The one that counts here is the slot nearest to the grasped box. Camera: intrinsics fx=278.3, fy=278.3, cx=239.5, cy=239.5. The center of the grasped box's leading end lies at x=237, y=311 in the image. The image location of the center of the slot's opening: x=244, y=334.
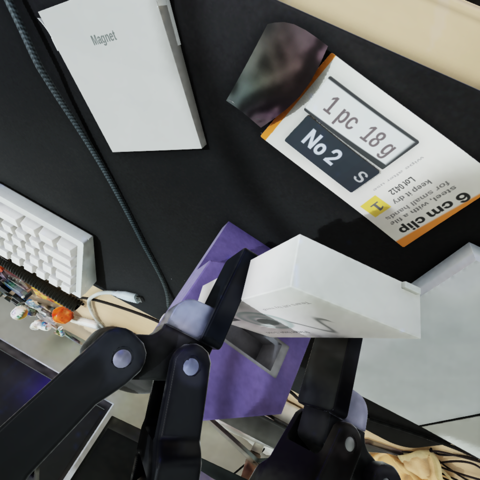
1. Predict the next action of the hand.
Turn the grasped box 17° clockwise, as seen from its tail end. Shift the grasped box 13.2 mm down in the image and 7.2 mm away from the camera. Then push it straight in.
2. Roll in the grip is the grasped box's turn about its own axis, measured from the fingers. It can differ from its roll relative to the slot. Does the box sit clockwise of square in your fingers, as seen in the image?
No
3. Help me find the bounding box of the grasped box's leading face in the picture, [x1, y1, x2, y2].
[193, 285, 275, 337]
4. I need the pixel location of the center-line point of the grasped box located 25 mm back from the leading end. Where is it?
x=257, y=308
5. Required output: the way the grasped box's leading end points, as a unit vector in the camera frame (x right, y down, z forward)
[-0.41, 0.30, 0.86]
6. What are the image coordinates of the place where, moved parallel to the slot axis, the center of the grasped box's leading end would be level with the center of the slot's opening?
x=231, y=313
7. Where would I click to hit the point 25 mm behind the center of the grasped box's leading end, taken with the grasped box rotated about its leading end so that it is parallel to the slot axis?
x=258, y=307
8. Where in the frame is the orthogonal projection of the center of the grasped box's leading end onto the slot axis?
x=251, y=334
